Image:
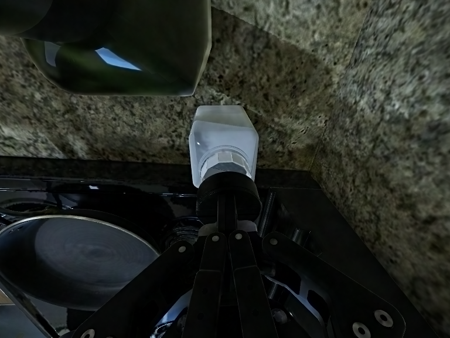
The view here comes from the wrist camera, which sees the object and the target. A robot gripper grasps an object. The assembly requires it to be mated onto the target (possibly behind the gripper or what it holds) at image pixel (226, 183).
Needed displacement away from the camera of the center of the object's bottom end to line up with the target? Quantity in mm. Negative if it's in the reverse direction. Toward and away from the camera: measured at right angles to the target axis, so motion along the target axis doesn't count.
-5

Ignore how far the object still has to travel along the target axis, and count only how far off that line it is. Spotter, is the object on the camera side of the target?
No

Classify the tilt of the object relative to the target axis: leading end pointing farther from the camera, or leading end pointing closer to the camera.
closer

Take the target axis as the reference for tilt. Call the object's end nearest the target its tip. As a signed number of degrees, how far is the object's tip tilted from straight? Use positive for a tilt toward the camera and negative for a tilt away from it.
+8°

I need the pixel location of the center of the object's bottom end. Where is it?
(227, 193)

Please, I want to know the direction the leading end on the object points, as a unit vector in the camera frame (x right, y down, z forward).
[-0.07, -0.63, 0.77]

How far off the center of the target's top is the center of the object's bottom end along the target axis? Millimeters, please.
10 mm

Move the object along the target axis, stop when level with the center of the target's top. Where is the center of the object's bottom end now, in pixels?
(226, 187)
